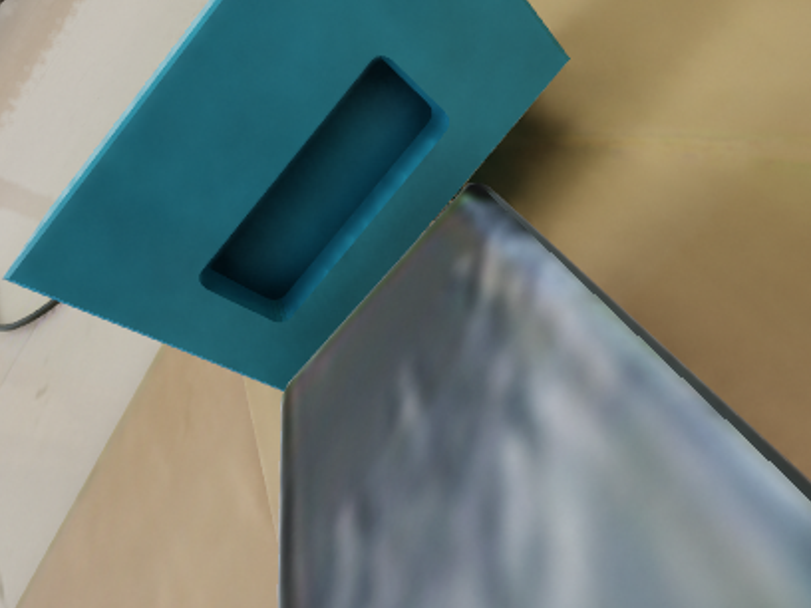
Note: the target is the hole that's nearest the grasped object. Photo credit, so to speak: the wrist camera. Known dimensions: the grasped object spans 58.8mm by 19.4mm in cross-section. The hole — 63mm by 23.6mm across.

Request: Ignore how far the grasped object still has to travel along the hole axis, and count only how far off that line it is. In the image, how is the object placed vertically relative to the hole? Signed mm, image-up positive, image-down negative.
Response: -16.4 mm
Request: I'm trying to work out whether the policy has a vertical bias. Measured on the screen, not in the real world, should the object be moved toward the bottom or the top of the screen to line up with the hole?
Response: Top
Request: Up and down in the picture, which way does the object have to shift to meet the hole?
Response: Up
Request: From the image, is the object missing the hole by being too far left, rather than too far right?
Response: No
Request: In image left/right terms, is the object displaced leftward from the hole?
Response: No
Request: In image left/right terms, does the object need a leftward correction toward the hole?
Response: Yes
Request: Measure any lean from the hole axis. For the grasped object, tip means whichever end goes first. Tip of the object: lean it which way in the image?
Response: Left
